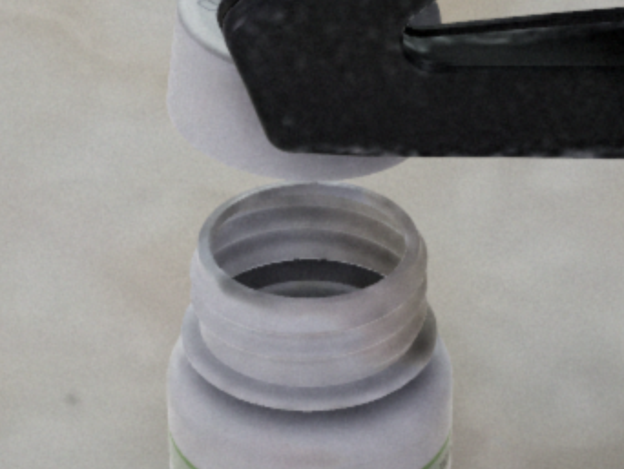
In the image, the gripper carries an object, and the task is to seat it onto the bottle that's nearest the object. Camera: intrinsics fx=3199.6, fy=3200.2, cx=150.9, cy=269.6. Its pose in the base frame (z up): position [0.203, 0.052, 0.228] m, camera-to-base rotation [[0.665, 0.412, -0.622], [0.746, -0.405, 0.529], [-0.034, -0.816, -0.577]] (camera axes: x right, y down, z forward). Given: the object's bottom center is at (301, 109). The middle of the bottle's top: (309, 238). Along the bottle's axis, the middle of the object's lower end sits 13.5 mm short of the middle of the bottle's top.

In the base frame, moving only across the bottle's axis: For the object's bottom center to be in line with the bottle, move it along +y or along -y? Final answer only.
-y

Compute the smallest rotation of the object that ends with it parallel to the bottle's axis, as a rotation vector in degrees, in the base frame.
[4, -2, 0]

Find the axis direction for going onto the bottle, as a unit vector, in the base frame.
[0.00, 0.00, -1.00]

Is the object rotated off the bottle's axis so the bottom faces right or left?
left

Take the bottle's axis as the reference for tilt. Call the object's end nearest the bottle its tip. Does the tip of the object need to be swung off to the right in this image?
Yes.

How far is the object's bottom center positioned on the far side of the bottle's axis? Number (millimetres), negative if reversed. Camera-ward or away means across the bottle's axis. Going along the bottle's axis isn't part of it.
2

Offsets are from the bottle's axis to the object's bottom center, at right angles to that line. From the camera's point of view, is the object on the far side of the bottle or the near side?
The far side

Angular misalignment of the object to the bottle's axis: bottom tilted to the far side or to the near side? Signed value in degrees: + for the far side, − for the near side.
-1

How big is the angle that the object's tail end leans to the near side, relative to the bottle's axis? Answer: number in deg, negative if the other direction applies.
-1
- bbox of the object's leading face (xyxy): [166, 41, 437, 182]
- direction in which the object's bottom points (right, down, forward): [-0.04, 0.82, 0.56]
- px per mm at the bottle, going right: 10.2
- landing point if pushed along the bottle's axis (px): (302, 224)
